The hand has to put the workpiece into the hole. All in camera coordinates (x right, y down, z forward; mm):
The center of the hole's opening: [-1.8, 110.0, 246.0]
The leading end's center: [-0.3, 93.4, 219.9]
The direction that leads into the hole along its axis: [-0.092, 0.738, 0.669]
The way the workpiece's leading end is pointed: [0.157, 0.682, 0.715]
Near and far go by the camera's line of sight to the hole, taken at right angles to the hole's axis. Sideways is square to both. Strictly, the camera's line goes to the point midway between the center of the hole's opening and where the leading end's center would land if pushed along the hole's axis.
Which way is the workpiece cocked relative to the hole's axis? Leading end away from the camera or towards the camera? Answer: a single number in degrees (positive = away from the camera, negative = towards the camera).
6.9

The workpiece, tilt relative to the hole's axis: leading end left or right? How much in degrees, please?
13.2 degrees right

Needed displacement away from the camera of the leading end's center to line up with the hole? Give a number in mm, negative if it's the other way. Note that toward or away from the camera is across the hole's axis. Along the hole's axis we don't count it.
8.3
